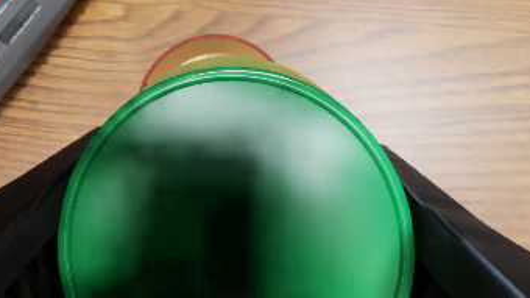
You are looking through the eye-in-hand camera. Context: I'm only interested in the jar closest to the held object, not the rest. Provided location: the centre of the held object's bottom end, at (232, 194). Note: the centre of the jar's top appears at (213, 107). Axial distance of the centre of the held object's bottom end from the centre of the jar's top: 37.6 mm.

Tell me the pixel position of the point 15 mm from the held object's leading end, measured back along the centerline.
(232, 230)

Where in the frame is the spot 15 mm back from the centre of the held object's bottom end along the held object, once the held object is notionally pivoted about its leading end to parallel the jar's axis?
(230, 198)

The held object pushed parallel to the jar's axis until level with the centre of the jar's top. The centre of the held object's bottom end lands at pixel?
(234, 190)

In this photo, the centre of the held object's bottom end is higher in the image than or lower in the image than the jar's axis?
Lower

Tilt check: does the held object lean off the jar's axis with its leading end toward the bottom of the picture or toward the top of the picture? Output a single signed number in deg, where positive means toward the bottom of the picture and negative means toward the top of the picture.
-23

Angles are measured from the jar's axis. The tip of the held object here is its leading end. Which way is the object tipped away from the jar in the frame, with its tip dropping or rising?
rising
